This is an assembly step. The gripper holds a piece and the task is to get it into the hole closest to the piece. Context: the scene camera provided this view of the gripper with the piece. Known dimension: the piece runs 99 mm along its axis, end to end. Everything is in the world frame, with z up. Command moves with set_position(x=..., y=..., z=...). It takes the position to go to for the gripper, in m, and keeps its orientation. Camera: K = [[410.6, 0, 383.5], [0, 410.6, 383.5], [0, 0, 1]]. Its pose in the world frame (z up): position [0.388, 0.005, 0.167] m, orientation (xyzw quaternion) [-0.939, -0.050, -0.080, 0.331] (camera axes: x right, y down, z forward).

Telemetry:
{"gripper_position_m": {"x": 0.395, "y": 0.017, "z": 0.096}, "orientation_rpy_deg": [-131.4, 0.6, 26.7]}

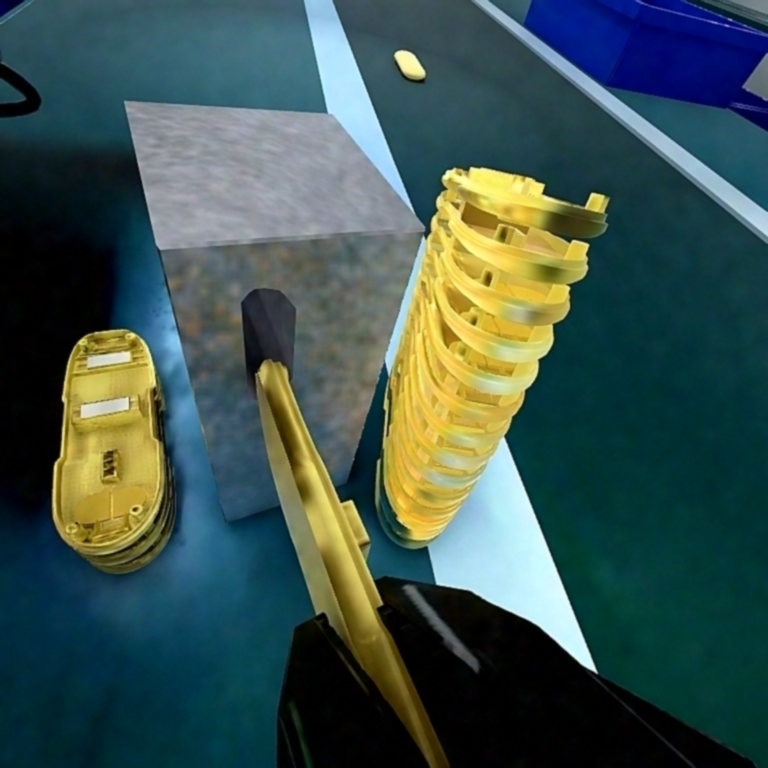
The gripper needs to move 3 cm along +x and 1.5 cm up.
set_position(x=0.425, y=0.017, z=0.111)
